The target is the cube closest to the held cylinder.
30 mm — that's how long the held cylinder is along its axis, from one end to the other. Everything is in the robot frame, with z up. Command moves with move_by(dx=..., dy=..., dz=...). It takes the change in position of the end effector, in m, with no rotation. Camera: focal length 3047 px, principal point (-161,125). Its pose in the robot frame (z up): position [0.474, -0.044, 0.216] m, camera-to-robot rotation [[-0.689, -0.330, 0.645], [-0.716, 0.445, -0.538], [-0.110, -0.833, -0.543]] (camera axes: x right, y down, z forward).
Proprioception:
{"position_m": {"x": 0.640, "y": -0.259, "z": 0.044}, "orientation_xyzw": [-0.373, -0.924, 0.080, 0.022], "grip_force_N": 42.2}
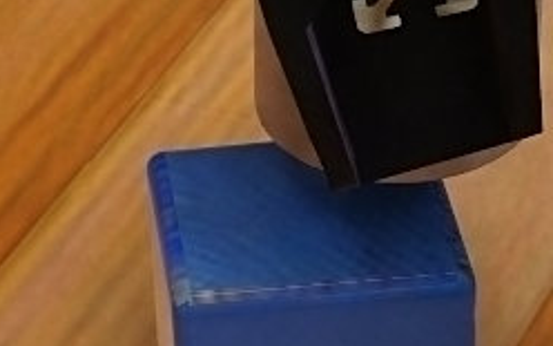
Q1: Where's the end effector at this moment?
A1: {"x": 0.640, "y": -0.259, "z": 0.044}
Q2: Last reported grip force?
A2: 42.2 N
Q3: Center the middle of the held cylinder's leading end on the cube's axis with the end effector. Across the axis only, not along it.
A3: move_by(dx=0.003, dy=0.012, dz=0.000)
